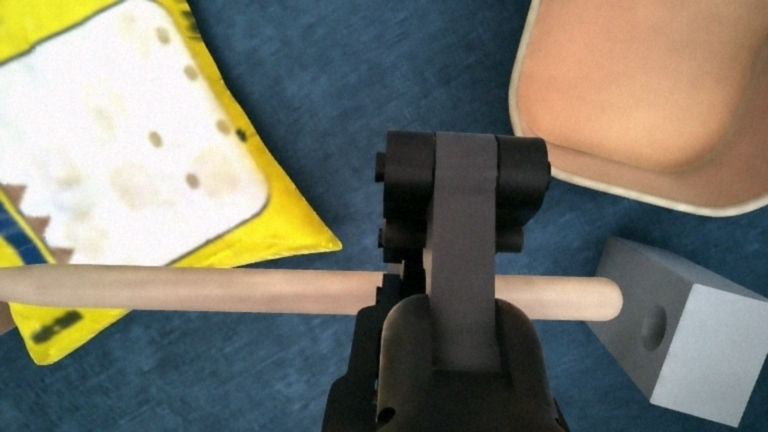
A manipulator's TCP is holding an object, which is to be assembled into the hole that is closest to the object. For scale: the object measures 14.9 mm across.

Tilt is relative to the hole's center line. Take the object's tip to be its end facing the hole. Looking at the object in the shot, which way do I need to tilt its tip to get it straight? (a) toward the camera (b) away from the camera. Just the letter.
a
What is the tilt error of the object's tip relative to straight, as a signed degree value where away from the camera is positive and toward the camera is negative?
+6°
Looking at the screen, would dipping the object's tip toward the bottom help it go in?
Yes
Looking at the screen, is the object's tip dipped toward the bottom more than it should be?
No
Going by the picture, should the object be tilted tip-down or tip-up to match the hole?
tip-down
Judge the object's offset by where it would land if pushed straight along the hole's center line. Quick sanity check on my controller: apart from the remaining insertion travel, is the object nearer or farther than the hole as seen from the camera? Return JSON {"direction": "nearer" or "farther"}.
{"direction": "nearer"}
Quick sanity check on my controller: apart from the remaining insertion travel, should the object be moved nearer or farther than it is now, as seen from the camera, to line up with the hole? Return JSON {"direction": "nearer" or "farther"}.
{"direction": "farther"}
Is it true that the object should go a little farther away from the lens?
Yes
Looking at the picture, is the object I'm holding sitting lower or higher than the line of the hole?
higher
